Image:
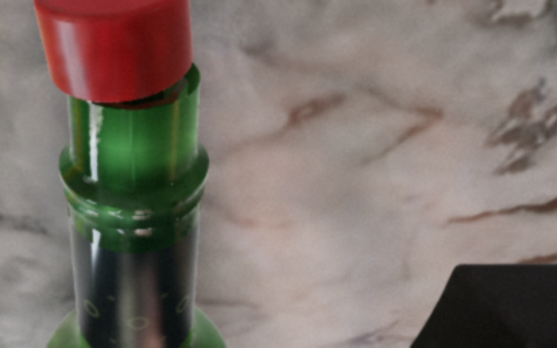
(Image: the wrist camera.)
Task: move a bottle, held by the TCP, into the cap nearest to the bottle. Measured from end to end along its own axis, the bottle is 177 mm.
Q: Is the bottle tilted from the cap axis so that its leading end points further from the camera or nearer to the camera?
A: further

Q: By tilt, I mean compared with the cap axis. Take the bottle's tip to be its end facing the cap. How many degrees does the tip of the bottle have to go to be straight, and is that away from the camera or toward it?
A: 4°, toward the camera

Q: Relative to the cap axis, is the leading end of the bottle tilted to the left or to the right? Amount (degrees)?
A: 6° right

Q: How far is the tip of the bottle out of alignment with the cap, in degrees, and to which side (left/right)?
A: 6 degrees, right

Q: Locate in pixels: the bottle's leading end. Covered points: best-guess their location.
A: [133, 74]

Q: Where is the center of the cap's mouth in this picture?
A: [121, 60]

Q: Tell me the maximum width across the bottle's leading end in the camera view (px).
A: 134

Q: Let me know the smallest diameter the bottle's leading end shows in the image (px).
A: 64

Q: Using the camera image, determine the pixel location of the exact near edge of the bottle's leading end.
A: [139, 109]

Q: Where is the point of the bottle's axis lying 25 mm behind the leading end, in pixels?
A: [134, 191]

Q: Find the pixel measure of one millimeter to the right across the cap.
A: 6.2

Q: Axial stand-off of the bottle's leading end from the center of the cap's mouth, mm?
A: 3 mm

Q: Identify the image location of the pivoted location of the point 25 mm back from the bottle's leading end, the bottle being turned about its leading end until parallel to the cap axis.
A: [148, 183]

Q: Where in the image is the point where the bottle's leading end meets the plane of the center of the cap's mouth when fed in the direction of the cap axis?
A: [130, 58]
